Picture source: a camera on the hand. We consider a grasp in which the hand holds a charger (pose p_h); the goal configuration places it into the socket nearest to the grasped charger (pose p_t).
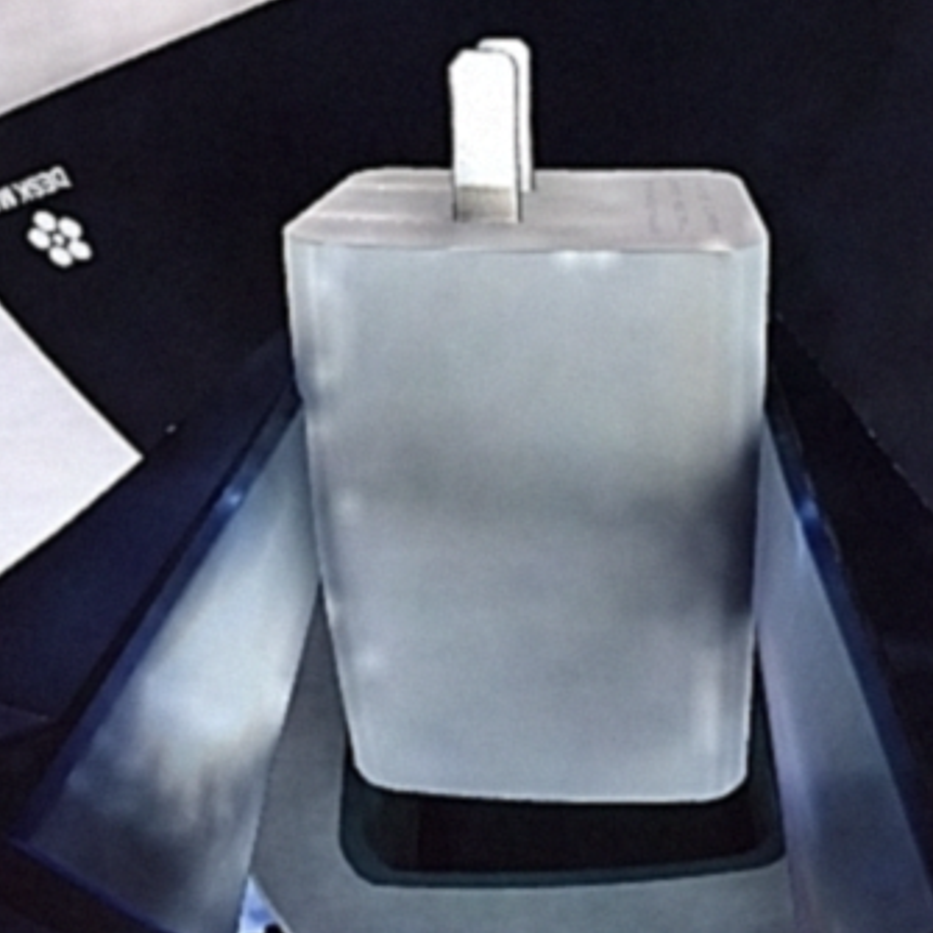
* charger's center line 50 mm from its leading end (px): [538, 354]

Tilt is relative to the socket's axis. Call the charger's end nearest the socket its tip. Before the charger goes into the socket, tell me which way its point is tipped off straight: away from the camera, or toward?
Toward

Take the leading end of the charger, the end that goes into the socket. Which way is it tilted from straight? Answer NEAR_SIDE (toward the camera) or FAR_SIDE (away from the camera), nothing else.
NEAR_SIDE

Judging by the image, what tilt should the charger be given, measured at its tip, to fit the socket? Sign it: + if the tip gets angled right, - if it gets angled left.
8°

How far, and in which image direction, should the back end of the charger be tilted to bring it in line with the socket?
8° to the left

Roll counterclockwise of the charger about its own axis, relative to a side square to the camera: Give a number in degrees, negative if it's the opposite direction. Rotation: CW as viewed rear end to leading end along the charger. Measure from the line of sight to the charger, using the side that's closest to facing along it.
-6

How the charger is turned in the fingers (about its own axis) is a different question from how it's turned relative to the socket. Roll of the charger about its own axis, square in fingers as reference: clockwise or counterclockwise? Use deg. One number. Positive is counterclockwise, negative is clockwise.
0

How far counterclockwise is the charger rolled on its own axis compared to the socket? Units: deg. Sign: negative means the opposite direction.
-4

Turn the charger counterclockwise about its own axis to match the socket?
yes
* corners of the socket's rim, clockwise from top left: [376, 617], [740, 597], [788, 847], [359, 869]
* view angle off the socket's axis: 22°
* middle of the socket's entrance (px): [563, 736]
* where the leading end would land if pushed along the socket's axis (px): [561, 735]
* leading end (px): [556, 715]
